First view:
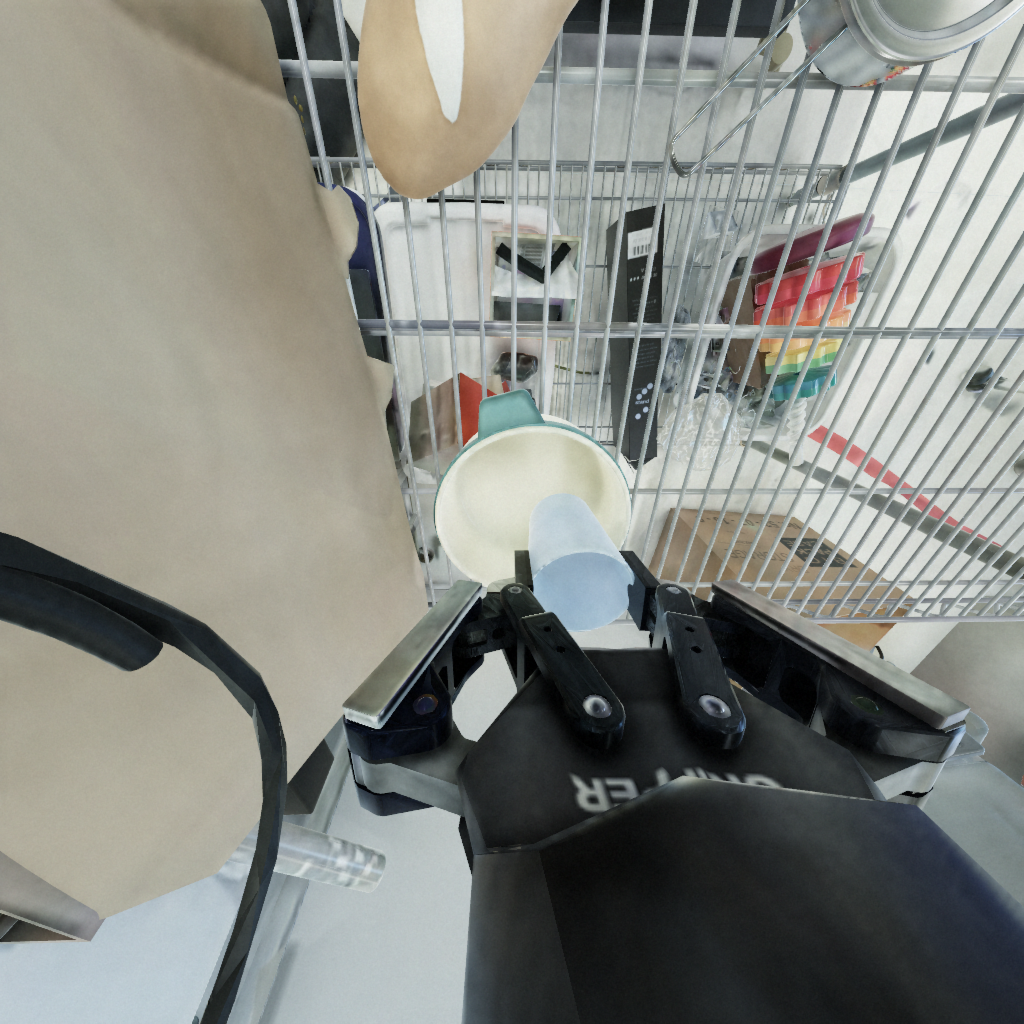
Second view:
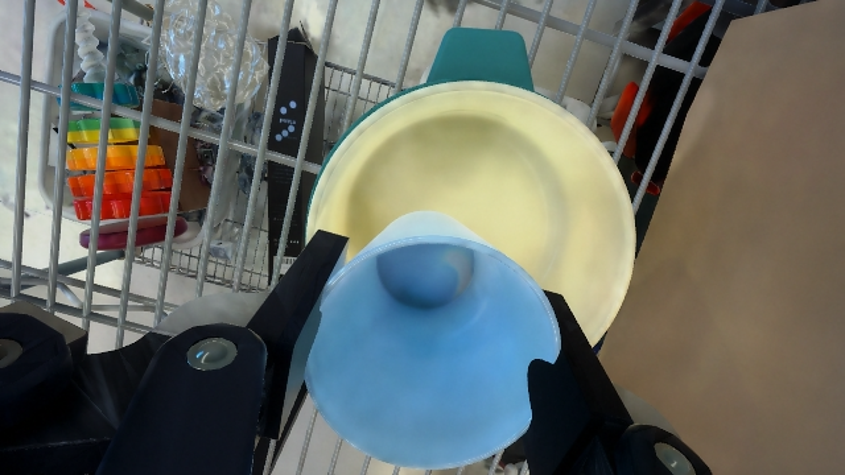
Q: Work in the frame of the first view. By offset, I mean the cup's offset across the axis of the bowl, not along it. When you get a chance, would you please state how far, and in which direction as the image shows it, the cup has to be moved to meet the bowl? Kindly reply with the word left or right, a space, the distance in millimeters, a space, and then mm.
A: left 17 mm
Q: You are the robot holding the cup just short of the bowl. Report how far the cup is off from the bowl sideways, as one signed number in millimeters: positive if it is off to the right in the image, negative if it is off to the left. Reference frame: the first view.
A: +17 mm
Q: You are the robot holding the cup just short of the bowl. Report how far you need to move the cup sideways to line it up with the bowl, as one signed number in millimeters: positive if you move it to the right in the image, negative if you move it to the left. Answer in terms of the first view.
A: -17 mm
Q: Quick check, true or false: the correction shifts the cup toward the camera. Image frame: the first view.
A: False
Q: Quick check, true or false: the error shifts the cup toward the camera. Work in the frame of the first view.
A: True
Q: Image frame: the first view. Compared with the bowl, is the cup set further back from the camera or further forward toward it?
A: Further forward
